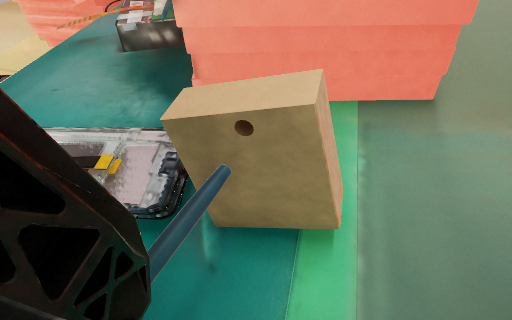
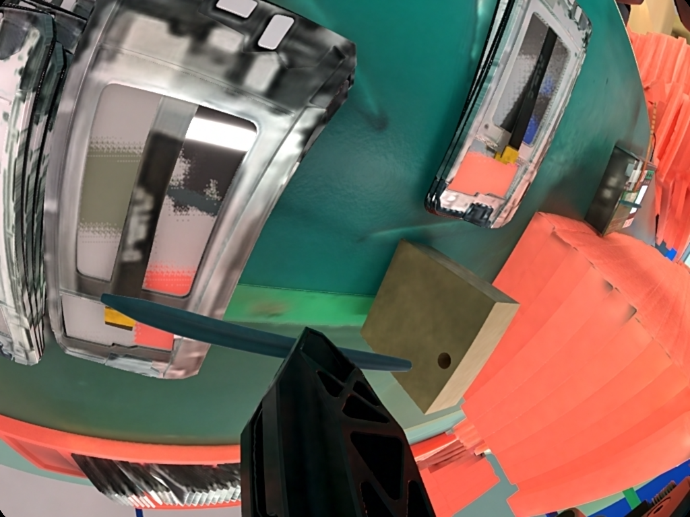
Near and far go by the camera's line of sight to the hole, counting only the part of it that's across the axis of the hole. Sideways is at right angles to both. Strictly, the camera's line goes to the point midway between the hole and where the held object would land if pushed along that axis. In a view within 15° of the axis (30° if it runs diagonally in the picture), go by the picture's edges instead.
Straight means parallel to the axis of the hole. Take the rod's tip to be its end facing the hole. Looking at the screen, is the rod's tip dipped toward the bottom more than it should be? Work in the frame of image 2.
Yes

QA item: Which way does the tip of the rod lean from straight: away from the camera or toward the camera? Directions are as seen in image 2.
The tip leans 10° away from the camera.

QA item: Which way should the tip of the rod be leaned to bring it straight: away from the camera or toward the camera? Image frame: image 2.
The tip should be leaned 10° toward the camera.

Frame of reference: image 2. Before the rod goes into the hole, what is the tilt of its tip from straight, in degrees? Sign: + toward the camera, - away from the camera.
-10°
